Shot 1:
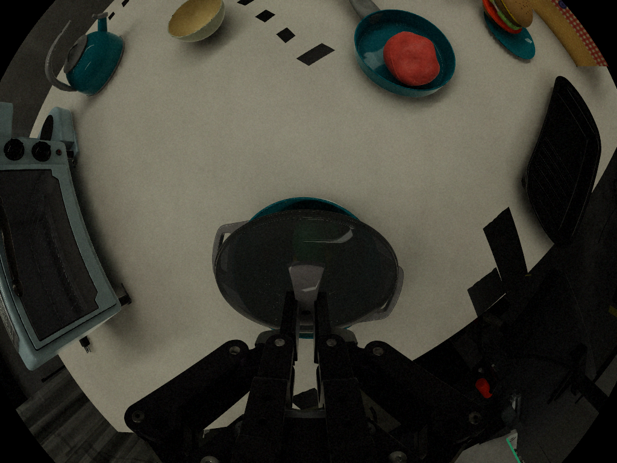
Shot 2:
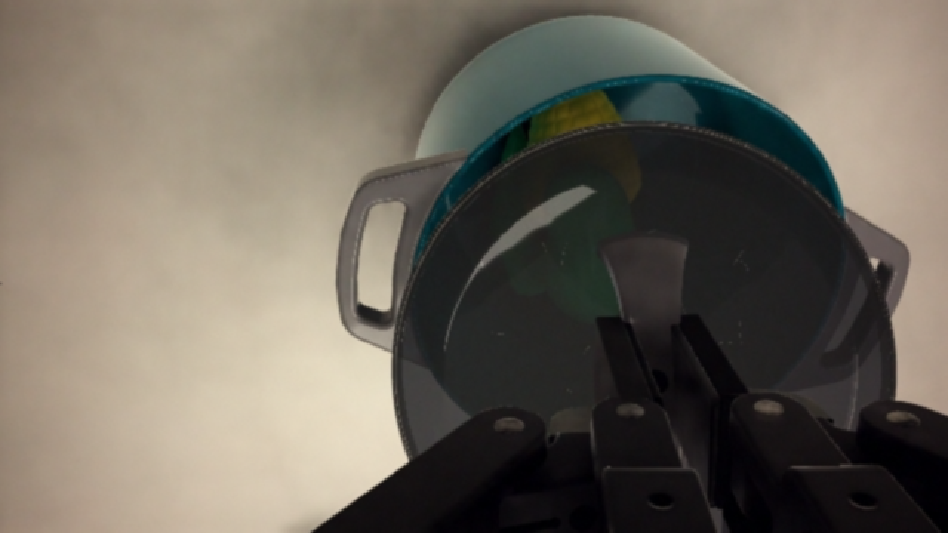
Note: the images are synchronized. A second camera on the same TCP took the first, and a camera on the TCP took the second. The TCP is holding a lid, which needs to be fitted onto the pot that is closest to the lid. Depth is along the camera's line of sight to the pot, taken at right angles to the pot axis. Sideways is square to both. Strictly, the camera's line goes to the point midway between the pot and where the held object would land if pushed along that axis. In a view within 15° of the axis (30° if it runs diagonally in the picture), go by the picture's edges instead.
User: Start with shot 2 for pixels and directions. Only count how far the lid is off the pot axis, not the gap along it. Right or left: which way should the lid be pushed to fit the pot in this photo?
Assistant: It should be pushed to the right.
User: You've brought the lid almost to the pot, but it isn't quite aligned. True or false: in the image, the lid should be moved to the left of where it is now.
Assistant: False
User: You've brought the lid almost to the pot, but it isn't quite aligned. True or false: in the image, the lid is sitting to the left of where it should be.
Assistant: True
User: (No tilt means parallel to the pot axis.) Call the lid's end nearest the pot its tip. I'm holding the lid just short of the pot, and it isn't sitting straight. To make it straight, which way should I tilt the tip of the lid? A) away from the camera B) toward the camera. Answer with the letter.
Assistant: B
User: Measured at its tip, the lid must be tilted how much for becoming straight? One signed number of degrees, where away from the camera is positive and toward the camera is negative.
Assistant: -30°
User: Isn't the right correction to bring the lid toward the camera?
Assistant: Yes
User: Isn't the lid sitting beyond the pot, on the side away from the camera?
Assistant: Yes
